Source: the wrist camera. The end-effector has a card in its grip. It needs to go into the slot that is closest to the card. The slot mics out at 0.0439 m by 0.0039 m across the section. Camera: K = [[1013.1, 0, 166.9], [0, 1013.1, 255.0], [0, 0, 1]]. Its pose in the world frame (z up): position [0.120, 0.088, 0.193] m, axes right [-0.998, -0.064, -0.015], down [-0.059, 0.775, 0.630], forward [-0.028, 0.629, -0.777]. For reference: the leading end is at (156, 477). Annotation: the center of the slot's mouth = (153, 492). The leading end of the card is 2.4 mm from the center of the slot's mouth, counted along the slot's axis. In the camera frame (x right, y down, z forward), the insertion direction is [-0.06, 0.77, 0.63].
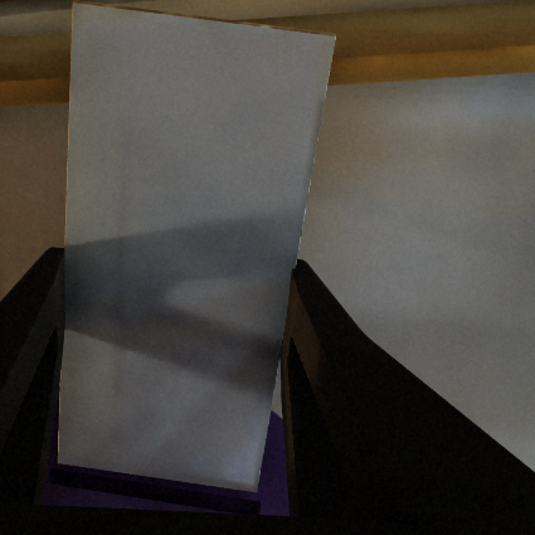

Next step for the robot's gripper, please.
Tilt the card's tail end 8° to the near side, pivoting on its leading end. Shift the card 1.9 mm to the near side. Then push it straight in.

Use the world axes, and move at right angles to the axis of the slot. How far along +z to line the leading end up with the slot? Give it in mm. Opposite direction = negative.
1.9

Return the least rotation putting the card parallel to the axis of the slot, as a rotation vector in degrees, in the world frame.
[-8, 0, 1]

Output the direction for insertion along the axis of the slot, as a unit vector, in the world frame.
[0.00, 1.00, 0.00]

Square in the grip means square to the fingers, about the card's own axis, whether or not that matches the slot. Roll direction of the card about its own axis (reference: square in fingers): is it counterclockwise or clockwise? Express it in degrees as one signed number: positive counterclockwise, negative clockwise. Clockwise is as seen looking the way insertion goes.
-7
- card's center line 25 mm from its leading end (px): (166, 380)
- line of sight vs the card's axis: 47°
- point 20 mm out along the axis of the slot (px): (159, 426)
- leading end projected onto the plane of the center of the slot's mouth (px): (155, 484)
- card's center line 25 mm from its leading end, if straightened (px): (163, 392)
